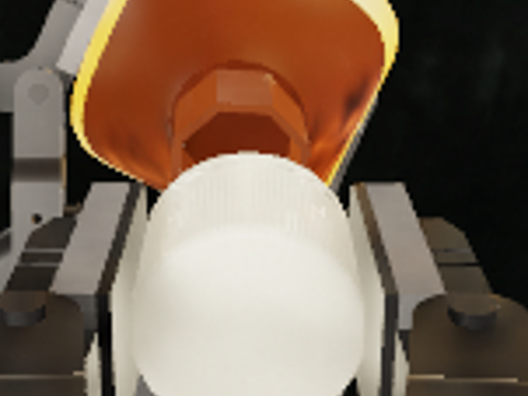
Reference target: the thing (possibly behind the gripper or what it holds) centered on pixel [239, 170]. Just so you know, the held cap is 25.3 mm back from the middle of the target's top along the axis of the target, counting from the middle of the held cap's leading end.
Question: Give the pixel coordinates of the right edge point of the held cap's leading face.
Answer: (352, 244)
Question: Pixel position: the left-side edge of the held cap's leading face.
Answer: (144, 255)
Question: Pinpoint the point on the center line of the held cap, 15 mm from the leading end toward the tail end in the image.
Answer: (248, 298)
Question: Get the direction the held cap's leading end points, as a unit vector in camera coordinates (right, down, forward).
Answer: [0.02, -0.24, 0.97]
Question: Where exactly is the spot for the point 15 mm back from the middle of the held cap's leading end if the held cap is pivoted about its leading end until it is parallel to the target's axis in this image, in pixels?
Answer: (250, 296)
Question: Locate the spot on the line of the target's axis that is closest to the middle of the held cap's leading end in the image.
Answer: (243, 229)
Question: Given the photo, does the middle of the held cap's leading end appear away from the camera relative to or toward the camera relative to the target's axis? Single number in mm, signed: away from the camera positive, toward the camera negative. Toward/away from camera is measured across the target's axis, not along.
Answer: 3.2
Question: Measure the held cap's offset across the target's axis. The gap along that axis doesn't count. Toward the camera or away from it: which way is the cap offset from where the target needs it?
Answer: Away
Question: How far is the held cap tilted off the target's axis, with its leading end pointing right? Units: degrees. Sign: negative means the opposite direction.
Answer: 1.4
